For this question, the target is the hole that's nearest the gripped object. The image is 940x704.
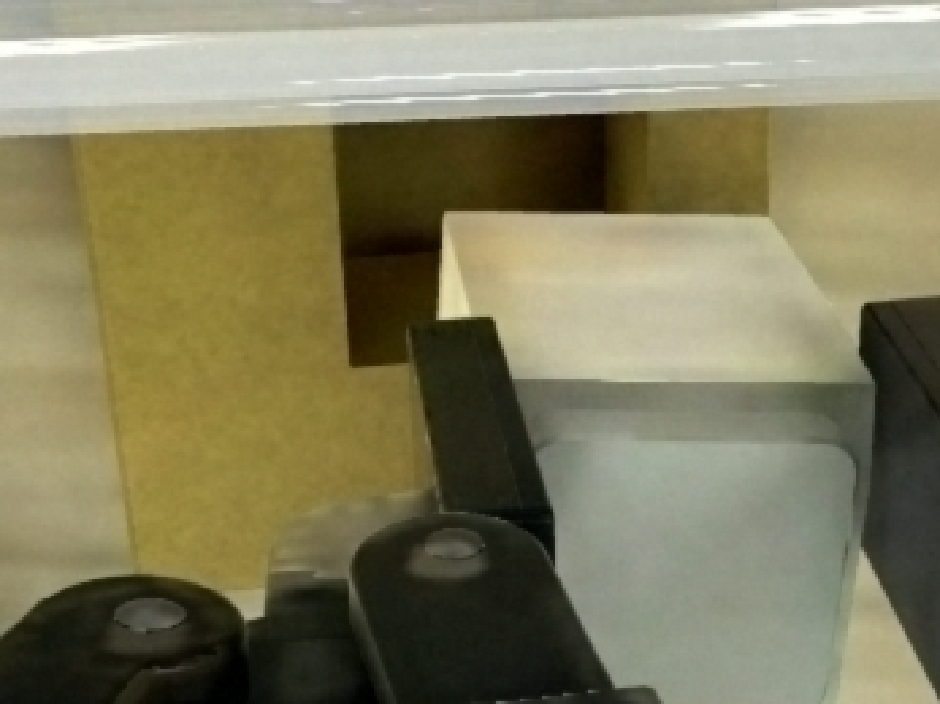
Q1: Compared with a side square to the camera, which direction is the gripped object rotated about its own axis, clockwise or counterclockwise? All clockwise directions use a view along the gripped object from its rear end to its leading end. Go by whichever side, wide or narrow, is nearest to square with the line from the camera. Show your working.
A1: Across its leading end, its midline runs from (434, 358) to (751, 362)
Square to the camera, that would run from (444, 415) to (745, 304)
So it's rolled about 23° clockwise
Answer: clockwise
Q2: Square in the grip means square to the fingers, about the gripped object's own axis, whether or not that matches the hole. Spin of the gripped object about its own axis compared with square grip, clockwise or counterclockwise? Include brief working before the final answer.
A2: Across its leading end, its midline runs from (434, 358) to (751, 362)
Square in the fingers, that would run from (434, 370) to (751, 350)
So it's rolled about 5° clockwise
Answer: clockwise
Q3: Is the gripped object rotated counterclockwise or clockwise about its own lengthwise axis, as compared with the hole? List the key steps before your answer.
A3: Across its leading end, its midline runs from (434, 358) to (751, 362)
Matched to the hole, that would run from (434, 373) to (752, 347)
So it's rolled about 6° clockwise
Answer: clockwise
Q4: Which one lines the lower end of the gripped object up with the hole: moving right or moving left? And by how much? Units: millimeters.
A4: left, 5.6 mm
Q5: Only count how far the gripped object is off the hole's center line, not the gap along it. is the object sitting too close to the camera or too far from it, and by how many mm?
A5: too far from the camera, 8.6 mm
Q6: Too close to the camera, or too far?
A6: Too far.
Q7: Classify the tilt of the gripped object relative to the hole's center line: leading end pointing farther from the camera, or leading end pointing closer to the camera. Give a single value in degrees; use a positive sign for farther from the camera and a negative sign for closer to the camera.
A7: 6
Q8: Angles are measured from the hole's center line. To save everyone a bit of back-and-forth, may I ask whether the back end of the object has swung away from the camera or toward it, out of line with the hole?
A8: Toward
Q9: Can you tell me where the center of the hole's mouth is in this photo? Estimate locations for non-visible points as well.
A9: (493, 223)
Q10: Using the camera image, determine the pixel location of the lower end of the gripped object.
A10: (592, 360)
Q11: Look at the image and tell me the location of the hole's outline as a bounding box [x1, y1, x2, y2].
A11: [329, 67, 649, 367]
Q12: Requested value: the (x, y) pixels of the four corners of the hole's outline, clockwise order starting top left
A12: (329, 96), (649, 67), (646, 343), (350, 367)
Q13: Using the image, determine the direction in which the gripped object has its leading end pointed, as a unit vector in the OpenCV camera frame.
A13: [0.01, -0.39, 0.92]
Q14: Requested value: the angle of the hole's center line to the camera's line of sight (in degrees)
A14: 28 degrees
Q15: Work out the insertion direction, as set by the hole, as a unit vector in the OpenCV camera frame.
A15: [-0.01, -0.48, 0.88]
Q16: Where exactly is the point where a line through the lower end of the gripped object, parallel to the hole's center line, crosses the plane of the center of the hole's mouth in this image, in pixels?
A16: (564, 275)
